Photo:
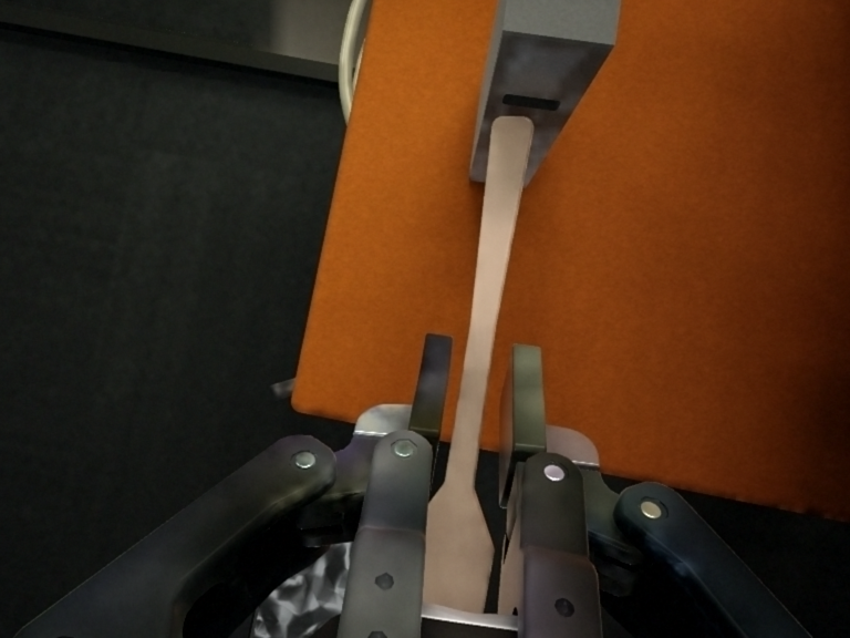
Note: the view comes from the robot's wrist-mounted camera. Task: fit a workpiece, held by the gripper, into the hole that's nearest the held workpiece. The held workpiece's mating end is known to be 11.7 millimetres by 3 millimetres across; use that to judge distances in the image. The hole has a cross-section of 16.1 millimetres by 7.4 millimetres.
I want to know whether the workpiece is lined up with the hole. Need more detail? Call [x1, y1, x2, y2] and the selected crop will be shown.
[340, 50, 580, 290]
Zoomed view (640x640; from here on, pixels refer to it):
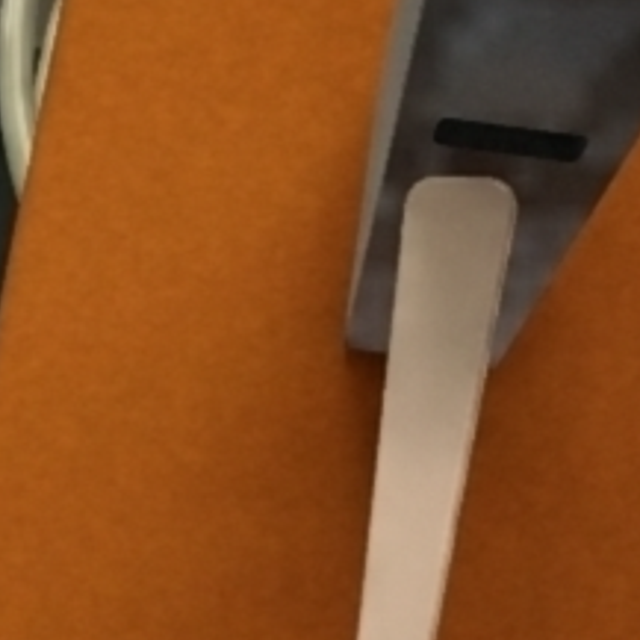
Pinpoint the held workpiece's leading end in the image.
(464, 180)
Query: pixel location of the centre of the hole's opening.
(509, 140)
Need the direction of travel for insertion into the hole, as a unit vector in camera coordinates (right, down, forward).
[0.14, -0.99, 0.03]
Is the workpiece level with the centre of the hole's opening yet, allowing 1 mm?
No
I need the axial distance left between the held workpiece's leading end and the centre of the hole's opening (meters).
0.006 m
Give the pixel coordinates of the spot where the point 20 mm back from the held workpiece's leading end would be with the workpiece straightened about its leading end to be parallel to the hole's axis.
(439, 366)
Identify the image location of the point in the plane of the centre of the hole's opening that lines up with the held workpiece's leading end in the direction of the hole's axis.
(471, 128)
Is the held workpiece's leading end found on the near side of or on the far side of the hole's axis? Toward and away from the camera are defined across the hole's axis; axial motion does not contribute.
Near side
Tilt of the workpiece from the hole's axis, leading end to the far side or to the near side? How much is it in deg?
Far side, 1 degree
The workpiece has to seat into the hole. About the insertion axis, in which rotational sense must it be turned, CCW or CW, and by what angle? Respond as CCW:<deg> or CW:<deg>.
CW:17
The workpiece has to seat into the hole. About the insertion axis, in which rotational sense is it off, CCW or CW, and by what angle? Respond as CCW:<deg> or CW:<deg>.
CCW:17
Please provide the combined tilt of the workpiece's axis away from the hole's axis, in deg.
2 degrees
